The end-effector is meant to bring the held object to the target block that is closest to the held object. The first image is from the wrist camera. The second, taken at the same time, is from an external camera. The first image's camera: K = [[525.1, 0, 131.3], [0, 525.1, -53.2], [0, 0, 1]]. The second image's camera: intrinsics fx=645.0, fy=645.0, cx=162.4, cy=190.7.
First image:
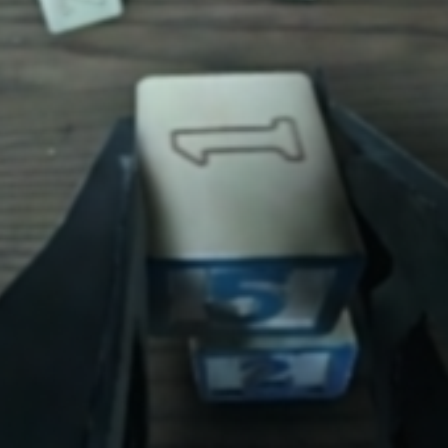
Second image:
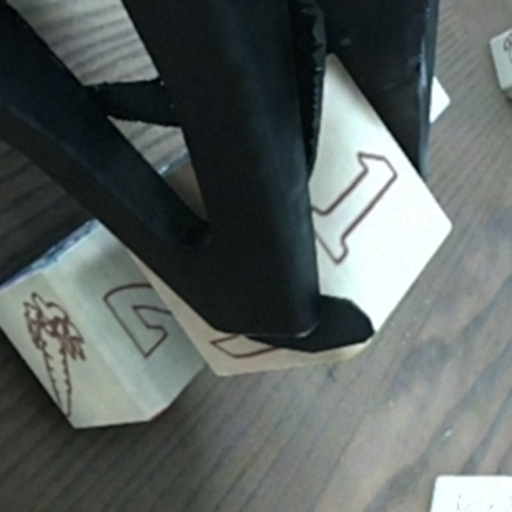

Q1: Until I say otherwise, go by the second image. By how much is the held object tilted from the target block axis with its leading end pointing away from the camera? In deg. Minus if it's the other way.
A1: 4
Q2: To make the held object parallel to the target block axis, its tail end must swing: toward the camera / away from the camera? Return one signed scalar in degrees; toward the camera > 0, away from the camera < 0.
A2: -4
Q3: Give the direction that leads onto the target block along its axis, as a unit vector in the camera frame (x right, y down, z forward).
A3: [-0.56, 0.33, 0.76]
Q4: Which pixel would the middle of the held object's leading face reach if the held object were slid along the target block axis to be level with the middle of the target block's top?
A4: (174, 261)
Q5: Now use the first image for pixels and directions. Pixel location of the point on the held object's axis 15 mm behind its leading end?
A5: (230, 201)
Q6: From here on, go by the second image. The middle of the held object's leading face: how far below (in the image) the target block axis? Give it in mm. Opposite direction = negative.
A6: -4
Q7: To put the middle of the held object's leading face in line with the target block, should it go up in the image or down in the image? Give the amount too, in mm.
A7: down, 4 mm
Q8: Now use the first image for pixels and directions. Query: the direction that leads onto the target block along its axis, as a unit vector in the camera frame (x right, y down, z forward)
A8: [0.13, 0.80, 0.58]
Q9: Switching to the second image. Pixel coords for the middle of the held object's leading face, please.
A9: (213, 244)
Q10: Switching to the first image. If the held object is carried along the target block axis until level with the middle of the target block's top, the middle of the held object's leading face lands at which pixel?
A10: (228, 269)
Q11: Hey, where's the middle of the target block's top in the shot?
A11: (258, 257)
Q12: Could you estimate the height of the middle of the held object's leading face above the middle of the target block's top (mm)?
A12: 11 mm
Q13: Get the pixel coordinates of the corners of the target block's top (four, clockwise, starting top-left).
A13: (181, 189), (310, 180), (357, 346), (194, 352)
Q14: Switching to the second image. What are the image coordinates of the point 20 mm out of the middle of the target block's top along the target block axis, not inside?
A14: (234, 260)
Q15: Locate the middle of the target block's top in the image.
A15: (159, 289)
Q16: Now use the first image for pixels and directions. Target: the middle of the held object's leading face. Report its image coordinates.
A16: (226, 242)
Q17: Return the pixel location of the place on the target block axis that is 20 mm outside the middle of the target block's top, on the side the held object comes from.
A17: (258, 206)
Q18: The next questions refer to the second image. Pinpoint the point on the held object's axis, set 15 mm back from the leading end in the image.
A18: (272, 219)
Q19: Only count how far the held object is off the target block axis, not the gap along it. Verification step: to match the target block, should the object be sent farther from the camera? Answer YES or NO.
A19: NO
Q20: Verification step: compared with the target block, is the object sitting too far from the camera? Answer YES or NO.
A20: YES
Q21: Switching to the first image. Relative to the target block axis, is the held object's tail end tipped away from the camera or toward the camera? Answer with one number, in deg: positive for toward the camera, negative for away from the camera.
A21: 1
